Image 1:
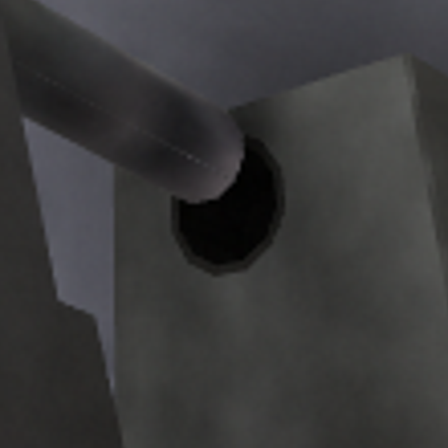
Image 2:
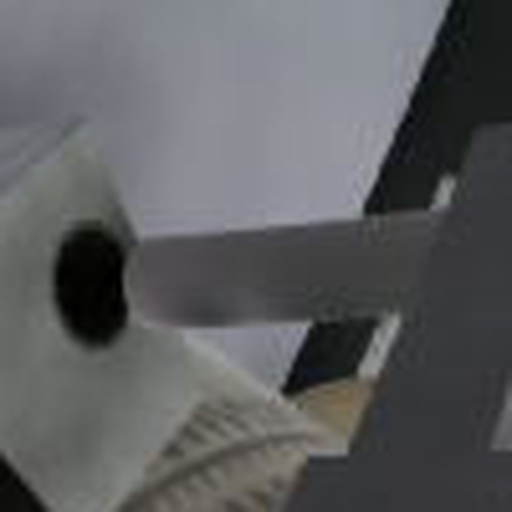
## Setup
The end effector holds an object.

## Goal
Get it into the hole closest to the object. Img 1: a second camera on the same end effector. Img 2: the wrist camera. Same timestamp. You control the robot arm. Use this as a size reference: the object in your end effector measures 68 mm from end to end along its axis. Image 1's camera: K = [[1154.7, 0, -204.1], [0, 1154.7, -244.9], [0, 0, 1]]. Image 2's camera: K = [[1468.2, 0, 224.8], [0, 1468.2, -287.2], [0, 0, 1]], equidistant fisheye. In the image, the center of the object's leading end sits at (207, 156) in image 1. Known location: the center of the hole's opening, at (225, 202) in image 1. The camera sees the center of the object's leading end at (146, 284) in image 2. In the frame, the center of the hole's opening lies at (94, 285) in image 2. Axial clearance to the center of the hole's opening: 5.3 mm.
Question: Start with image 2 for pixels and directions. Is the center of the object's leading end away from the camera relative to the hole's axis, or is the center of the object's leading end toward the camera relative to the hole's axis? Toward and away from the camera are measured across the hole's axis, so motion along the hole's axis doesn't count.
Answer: Away
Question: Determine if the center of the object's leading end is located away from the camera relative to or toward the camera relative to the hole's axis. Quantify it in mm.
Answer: Away, 3.8 mm
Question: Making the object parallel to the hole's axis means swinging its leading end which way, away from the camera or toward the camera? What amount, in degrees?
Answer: Away, 1 degree
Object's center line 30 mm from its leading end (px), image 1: (20, 54)
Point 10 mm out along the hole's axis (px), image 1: (165, 172)
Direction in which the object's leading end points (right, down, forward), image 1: [0.80, 0.49, 0.34]
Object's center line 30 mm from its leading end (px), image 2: (361, 267)
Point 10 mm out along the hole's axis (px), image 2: (159, 281)
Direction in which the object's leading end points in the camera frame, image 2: [-0.84, 0.26, 0.47]
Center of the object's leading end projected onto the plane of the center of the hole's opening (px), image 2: (112, 286)
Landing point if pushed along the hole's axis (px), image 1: (237, 172)
